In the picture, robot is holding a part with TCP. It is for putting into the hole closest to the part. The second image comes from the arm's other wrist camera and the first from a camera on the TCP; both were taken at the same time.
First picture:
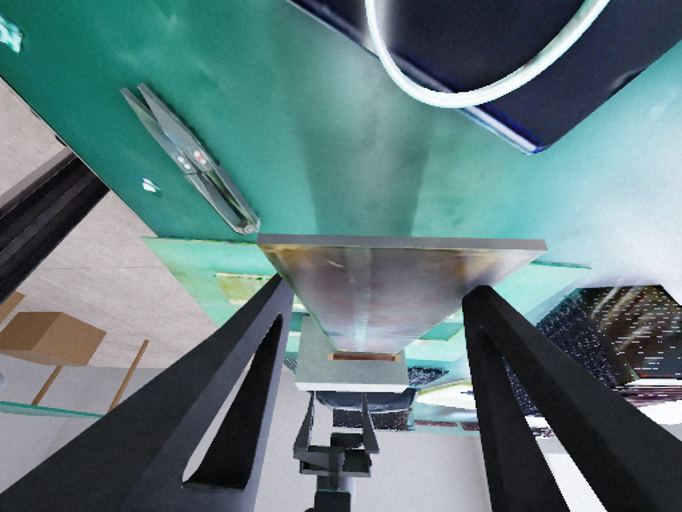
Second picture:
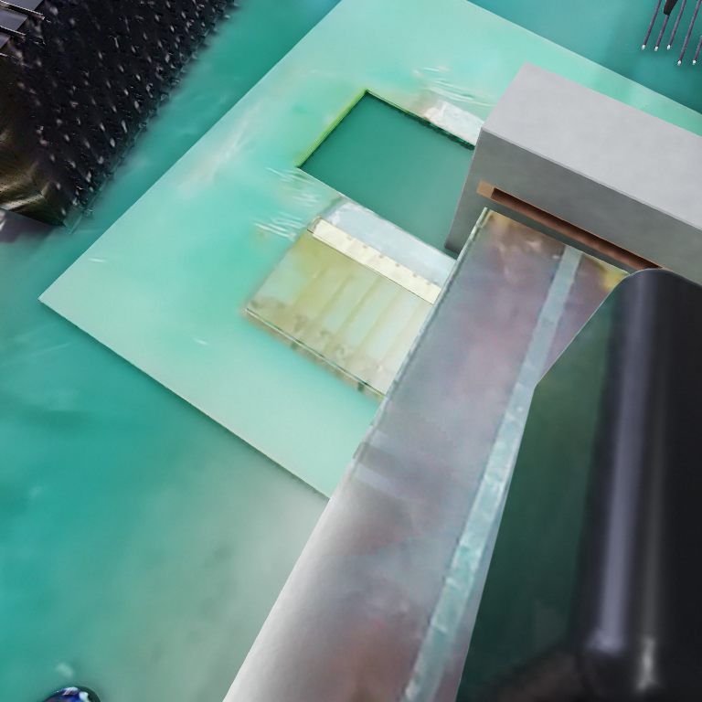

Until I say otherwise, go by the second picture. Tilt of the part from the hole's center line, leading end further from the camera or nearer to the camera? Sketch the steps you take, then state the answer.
If it were straight, the part would be seen about 50° from end-on
It's seen about 39° from end-on
Its rear end leans 50 - 39 = 11° nearer to the camera, so its leading end points further from the camera
So: Further
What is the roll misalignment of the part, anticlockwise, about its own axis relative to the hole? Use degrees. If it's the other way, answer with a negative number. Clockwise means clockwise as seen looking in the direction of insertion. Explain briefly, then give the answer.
Across its leading end, its midline runs from (484, 207) to (637, 279)
Matched to the hole, that would run from (483, 210) to (639, 277)
So it's rolled about 3° clockwise
So: -3
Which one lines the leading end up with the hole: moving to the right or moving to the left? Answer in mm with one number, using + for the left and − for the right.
-2.4
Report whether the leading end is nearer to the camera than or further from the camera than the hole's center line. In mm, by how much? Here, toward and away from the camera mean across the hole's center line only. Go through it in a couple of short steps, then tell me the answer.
The second picture: leading end at (559, 243), hole at (573, 231)
The first picture: leading end at (365, 350), hole at (363, 357)
Let g be the gap along the axis, d the offset away from the second picture's camera, and s the offset to the right in the second picture
s ≈ -2.4 mm
In the second picture it looks 6.5 mm out along the axis: 0.75 g + 0.66 d = 6.5
In the first picture it looks 7.4 mm out along the axis: 0.29 g + 0.89 d - 0.35 s = 7.4
Solving: g = 3.1 mm, d = 6.4 mm
So: Further, 6.4 mm
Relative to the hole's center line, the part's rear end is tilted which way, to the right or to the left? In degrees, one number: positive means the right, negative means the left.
+5
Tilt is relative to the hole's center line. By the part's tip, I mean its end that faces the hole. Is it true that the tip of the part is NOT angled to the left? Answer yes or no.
no
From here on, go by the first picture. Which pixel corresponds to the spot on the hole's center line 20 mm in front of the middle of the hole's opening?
(365, 352)
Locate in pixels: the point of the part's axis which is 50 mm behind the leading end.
(367, 345)
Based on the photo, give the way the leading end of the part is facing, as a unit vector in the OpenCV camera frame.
[0.06, 0.44, 0.90]
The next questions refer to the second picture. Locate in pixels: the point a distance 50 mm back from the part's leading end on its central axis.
(528, 325)
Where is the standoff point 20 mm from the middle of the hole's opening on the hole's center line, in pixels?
(554, 266)
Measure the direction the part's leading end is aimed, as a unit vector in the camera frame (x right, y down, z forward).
[0.43, -0.71, 0.55]
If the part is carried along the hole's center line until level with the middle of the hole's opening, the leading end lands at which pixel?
(562, 238)
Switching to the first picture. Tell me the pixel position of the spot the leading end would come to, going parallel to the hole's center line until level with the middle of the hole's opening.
(365, 351)
